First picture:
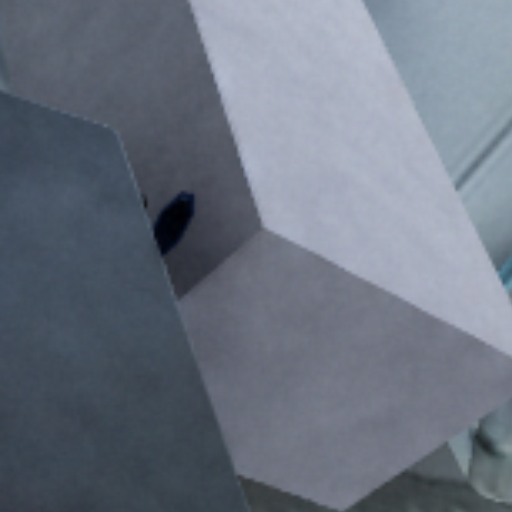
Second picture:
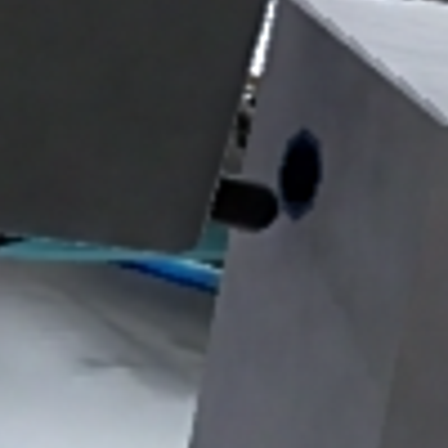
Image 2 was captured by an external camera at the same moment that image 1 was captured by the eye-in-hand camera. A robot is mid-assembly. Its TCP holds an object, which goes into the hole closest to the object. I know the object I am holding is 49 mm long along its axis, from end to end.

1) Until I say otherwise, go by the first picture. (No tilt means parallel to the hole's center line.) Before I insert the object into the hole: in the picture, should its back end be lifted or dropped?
Lifted
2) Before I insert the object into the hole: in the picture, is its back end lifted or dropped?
Dropped
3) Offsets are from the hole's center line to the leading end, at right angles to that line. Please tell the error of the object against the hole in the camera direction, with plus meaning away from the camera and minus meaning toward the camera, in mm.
+2.6 mm
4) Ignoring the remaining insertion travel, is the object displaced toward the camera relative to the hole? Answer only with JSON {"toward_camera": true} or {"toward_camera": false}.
{"toward_camera": false}
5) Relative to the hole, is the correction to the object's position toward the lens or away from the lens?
Toward the lens
